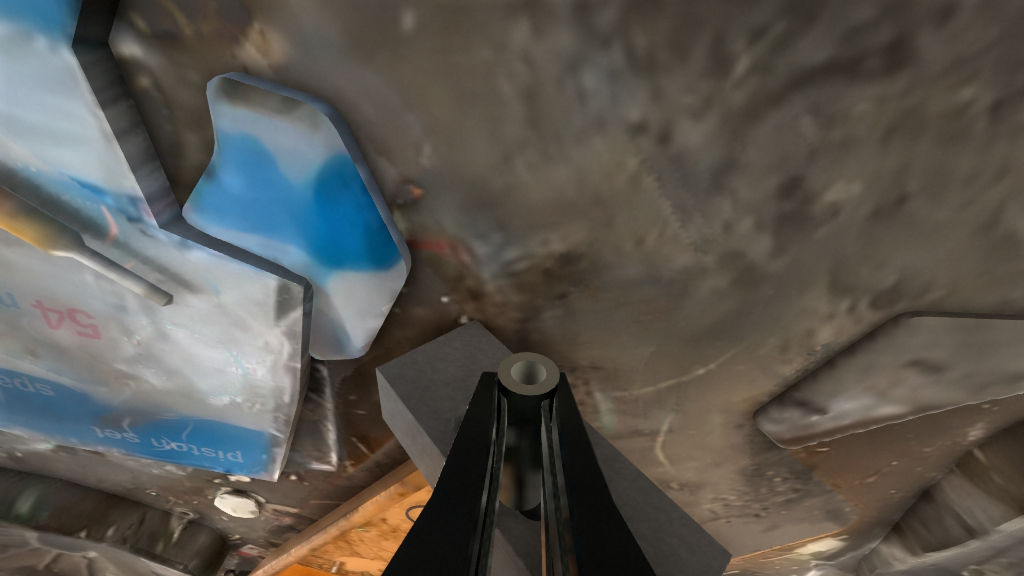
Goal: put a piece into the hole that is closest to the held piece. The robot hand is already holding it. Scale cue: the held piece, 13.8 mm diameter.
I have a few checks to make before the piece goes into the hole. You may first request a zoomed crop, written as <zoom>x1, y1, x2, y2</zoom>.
<zoom>360, 266, 670, 576</zoom>
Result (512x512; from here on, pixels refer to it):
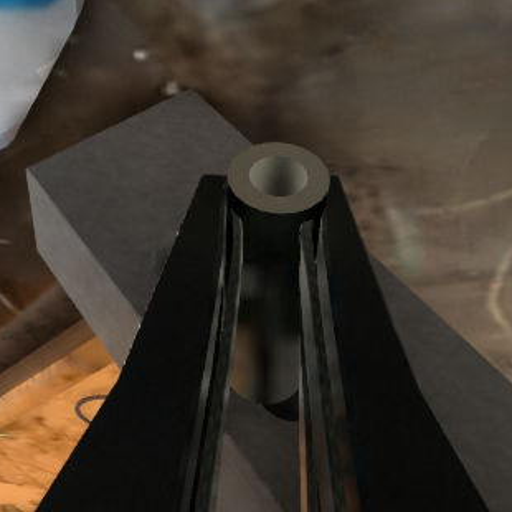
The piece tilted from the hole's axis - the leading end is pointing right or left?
Right
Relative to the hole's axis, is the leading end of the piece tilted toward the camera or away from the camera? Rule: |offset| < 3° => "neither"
Toward
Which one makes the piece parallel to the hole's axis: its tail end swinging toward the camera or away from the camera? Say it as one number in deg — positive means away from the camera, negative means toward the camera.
-5.6
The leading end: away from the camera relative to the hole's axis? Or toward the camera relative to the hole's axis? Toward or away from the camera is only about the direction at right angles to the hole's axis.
Toward
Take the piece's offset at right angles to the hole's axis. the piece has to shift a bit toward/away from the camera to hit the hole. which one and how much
away, 6.1 mm
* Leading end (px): (264, 363)
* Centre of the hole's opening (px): (290, 379)
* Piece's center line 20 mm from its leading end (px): (270, 283)
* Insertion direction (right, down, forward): [-0.12, 0.78, 0.61]
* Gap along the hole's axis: 14.4 mm
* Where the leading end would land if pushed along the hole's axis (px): (254, 400)
